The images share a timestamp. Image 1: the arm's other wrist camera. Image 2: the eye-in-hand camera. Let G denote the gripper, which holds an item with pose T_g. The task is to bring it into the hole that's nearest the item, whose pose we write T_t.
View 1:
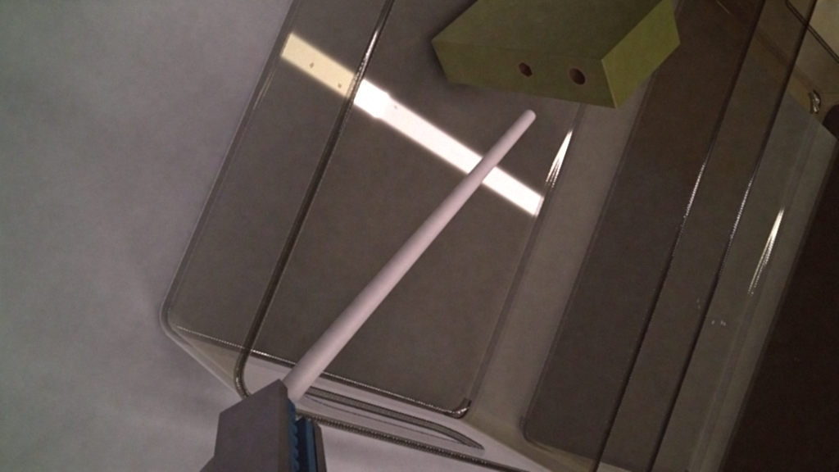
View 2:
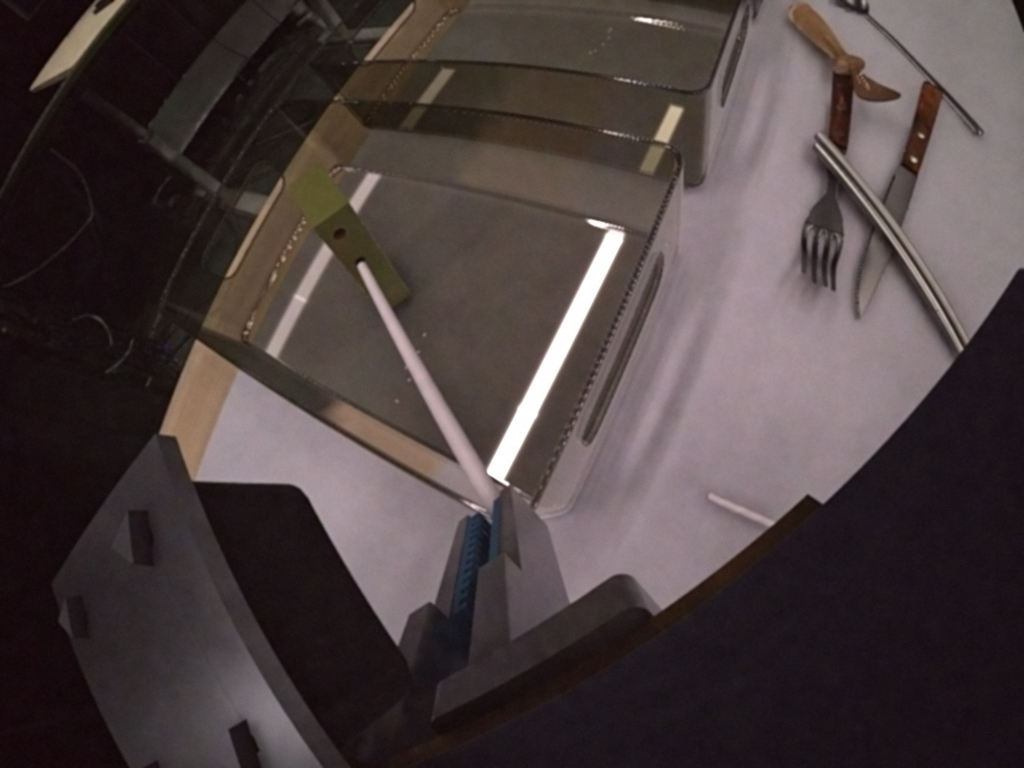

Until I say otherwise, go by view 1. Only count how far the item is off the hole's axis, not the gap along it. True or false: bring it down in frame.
True
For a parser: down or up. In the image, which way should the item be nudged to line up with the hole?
down
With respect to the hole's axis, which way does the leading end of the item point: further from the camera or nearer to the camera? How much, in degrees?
9.4° further
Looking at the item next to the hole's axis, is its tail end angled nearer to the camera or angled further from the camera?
Nearer
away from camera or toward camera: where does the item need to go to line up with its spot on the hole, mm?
toward camera, 3.1 mm
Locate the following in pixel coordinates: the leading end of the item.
(531,113)
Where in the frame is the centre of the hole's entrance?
(577,76)
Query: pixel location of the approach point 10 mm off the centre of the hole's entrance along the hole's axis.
(559,94)
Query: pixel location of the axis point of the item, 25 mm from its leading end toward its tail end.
(491,159)
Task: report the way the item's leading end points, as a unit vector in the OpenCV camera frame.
[0.57, -0.65, 0.50]
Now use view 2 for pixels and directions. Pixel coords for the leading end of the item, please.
(361,265)
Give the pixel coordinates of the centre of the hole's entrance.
(339,233)
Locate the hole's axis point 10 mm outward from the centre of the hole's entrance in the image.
(347,246)
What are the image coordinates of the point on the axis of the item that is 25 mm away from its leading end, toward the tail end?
(379,298)
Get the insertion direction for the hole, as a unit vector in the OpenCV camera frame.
[-0.57, -0.74, 0.36]
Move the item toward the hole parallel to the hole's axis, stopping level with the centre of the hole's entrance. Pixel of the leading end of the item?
(343,237)
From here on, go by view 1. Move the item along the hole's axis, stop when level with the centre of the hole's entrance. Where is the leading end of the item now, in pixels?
(569,76)
